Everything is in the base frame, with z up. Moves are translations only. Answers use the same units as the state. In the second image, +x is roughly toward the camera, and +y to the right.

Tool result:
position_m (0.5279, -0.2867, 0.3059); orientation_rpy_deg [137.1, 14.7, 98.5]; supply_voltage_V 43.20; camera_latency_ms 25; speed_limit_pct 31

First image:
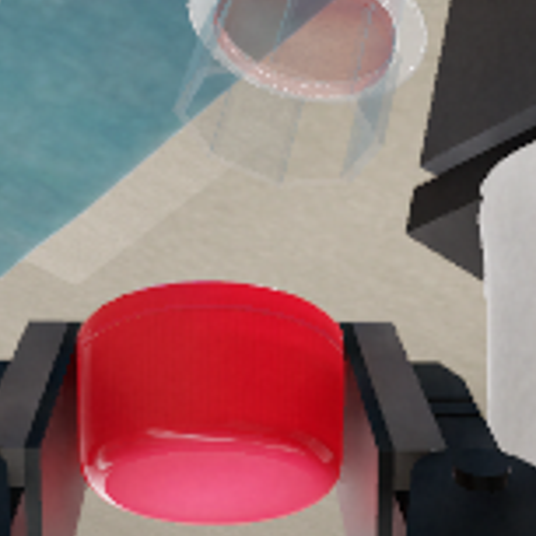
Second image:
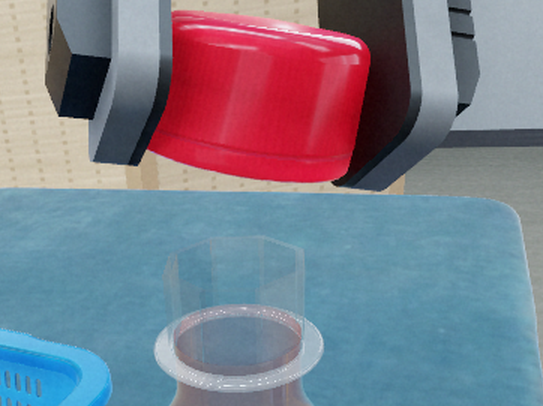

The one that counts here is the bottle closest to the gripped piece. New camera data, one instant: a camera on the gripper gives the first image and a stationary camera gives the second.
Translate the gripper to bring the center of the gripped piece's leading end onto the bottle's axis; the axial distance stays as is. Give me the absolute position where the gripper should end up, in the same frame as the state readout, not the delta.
(0.5148, -0.2863, 0.3059)
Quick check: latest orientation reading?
[137.1, 14.7, 98.5]
